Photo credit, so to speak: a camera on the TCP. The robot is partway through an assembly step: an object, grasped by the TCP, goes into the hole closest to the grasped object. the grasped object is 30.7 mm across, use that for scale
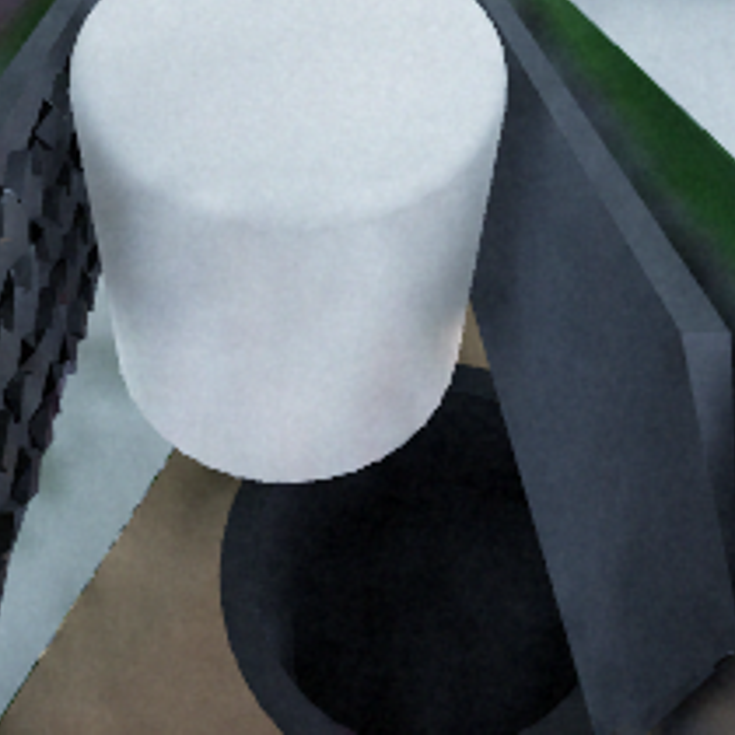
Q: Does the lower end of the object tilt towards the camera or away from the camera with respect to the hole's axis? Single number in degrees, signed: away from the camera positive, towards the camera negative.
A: 4
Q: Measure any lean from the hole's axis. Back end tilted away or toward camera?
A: toward
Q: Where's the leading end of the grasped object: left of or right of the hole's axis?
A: Left
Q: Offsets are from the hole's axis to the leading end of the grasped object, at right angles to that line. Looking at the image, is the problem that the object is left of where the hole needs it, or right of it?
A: It's left of it.
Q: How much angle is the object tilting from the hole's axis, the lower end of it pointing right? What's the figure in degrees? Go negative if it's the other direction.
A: -10
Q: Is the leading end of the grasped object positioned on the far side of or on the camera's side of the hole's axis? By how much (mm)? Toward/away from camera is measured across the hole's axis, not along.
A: Far side, 15.9 mm
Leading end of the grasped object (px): [288, 326]
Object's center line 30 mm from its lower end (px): [288, 86]
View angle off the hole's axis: 24 deg
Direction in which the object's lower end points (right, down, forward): [-0.01, 0.72, 0.70]
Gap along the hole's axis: 15.9 mm
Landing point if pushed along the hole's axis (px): [316, 416]
